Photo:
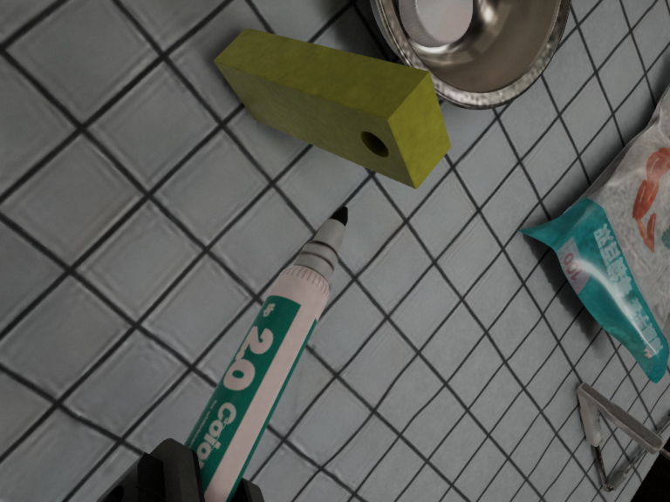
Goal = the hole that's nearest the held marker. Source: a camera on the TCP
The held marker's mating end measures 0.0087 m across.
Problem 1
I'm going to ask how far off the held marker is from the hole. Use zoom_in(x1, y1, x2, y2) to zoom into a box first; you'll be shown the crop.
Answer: zoom_in(240, 80, 480, 320)
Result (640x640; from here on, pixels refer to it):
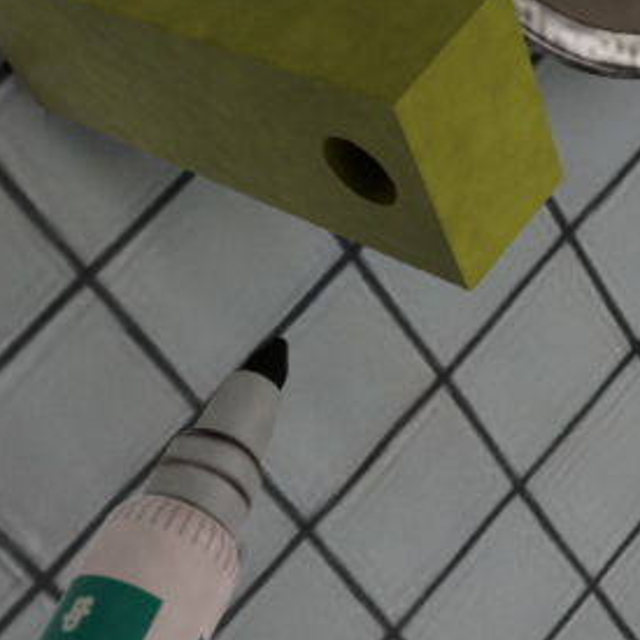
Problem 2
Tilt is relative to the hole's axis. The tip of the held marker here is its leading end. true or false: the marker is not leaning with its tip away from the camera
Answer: false
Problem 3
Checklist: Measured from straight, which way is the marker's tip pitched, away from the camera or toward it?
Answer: The tip is pitched 19.2° away from the camera.
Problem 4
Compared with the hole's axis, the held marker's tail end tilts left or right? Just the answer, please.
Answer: Right
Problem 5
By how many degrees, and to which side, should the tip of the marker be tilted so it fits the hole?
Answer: 10.1° to the right
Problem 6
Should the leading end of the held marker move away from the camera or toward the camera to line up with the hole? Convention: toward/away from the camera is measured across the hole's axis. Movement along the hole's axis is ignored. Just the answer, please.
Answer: Away
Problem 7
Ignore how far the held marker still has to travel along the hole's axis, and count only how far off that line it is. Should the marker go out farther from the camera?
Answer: Yes
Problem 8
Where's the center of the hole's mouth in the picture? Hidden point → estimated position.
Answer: [359, 171]
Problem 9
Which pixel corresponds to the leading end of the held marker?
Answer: [281, 340]
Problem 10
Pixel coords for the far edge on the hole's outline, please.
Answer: [347, 186]
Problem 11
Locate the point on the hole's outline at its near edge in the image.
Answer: [371, 156]
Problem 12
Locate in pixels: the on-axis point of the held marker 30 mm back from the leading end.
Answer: [178, 538]
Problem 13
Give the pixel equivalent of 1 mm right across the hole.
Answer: 7.6
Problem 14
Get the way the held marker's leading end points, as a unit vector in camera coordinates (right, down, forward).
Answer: [0.39, -0.78, 0.49]
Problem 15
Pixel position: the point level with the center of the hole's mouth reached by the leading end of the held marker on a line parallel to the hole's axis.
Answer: [415, 183]
